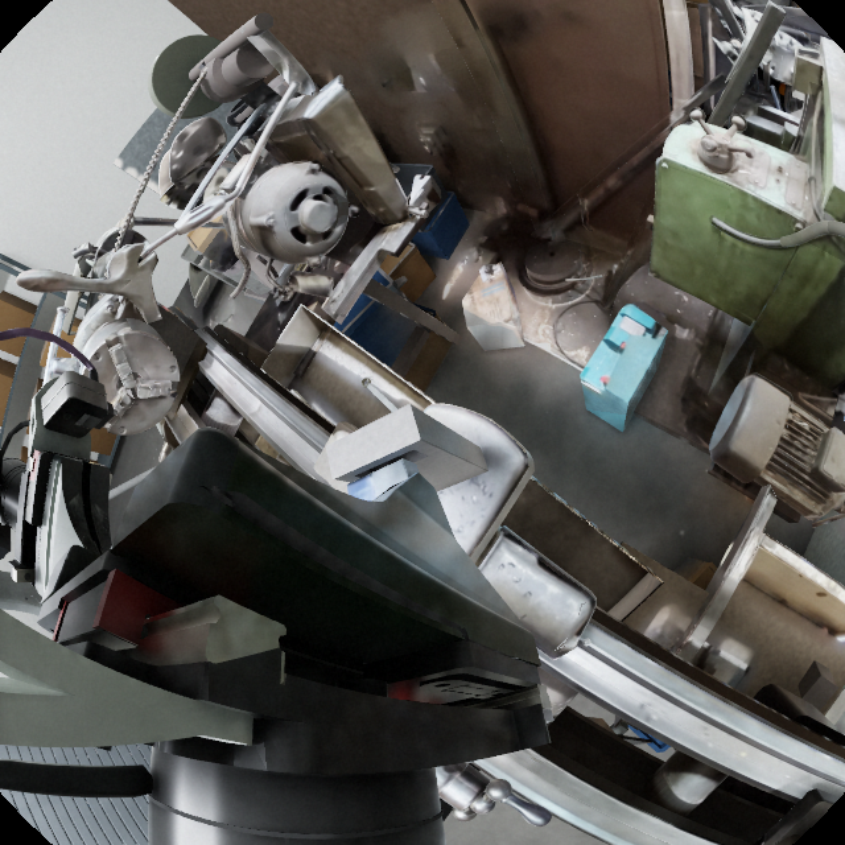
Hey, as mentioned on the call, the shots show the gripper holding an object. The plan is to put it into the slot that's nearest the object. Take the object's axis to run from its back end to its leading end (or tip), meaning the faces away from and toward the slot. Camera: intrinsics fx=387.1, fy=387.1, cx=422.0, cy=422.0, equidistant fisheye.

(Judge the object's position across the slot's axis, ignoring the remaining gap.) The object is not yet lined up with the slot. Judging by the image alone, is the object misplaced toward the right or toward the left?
Toward the left

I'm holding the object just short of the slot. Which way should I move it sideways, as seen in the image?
Right.

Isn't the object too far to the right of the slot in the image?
No

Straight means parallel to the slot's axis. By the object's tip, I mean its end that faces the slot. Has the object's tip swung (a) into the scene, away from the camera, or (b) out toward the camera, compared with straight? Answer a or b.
a

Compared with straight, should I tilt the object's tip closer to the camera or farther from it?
Closer to the camera.

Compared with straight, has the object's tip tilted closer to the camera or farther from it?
Farther from the camera.
